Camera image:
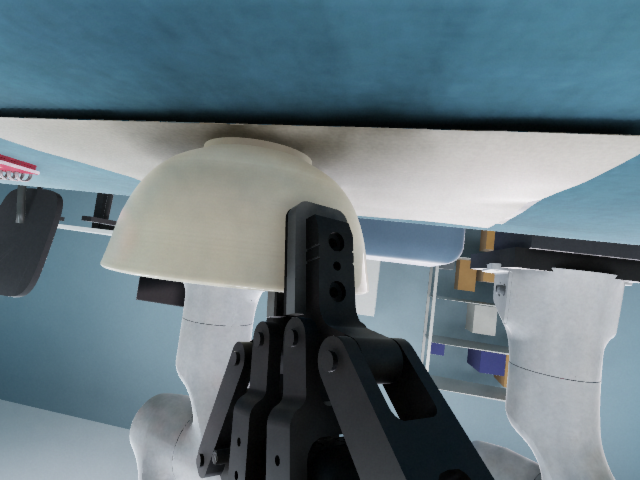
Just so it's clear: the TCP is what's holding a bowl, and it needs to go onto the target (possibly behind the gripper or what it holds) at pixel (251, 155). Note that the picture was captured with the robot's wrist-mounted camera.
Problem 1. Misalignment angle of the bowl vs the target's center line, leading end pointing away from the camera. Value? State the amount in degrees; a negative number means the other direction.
-1

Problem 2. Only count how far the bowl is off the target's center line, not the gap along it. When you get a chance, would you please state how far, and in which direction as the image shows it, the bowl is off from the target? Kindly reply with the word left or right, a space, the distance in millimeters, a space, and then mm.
right 3.8 mm

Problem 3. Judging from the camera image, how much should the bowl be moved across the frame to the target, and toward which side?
3.8 mm toward the left

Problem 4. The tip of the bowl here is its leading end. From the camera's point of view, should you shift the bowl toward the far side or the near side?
The far side

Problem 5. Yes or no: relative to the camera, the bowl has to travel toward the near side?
No

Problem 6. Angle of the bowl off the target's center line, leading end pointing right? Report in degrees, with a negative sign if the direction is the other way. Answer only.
-1

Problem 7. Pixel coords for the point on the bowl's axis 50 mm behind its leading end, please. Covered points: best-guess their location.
[246, 259]

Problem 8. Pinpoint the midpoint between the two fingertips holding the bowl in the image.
[309, 232]

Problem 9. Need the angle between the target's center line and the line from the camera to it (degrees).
74°

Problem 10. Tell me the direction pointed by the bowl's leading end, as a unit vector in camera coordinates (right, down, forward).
[0.11, -0.99, 0.06]

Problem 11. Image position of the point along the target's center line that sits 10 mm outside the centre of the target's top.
[248, 174]

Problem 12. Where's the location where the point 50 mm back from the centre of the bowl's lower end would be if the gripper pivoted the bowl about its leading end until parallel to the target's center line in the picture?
[244, 259]

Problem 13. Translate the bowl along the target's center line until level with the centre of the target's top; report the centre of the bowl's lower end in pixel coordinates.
[259, 153]
